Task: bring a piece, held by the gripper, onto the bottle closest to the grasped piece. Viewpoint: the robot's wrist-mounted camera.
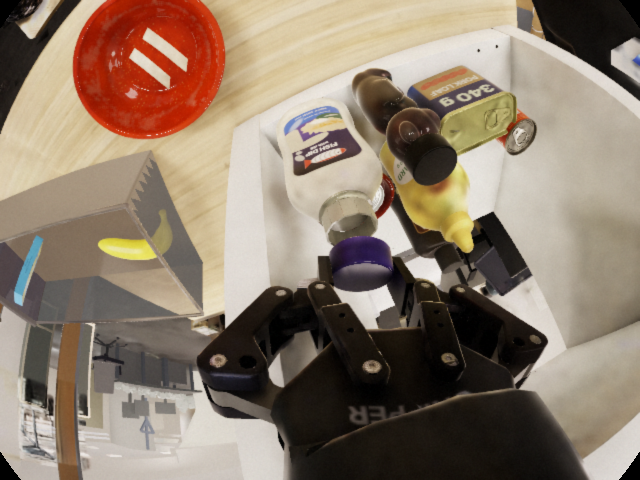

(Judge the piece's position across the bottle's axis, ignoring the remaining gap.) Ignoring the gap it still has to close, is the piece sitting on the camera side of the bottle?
No
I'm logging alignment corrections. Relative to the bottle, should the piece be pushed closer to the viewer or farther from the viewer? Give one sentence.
It should be pushed closer to the viewer.
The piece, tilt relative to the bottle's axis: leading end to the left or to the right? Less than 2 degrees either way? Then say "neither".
right
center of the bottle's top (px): (352, 231)
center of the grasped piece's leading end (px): (359, 254)
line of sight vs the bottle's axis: 55 degrees
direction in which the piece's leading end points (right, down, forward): [0.00, -0.82, 0.57]
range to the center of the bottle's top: 17.5 cm
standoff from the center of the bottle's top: 15.6 mm
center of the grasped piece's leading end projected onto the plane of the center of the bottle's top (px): (352, 235)
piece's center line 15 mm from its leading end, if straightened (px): (366, 274)
